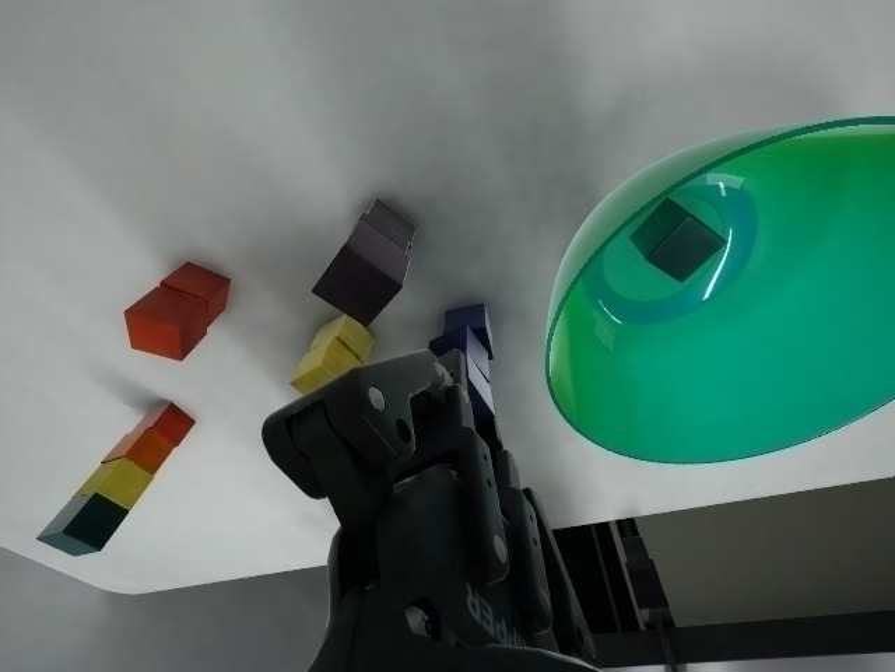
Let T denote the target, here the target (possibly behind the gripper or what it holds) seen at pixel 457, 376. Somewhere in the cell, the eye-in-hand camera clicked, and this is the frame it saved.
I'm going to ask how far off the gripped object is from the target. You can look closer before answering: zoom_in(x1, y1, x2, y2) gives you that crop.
zoom_in(390, 290, 530, 430)
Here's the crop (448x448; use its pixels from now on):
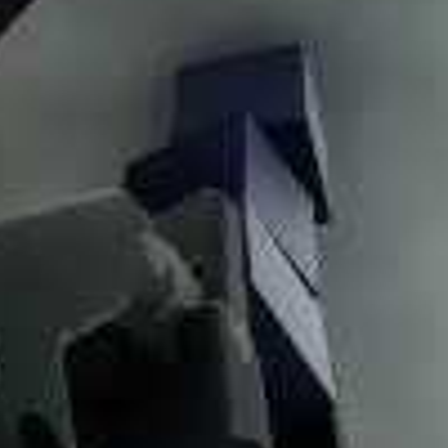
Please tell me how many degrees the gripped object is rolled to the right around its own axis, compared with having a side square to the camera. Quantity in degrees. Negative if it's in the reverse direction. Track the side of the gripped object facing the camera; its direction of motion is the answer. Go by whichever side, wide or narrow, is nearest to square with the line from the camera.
-29
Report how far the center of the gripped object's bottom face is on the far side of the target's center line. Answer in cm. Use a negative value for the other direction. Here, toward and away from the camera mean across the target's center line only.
-0.5
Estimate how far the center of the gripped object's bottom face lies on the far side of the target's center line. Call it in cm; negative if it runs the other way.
-0.5
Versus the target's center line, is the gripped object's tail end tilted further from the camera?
No
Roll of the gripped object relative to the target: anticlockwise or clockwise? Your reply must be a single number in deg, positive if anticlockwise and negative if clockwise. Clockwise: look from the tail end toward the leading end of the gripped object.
-1
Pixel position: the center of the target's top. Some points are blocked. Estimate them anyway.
(216, 279)
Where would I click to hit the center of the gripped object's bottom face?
(213, 288)
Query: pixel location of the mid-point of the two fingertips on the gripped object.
(218, 298)
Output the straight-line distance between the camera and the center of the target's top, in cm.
20.2 cm
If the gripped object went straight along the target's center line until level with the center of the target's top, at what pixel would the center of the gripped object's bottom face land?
(214, 258)
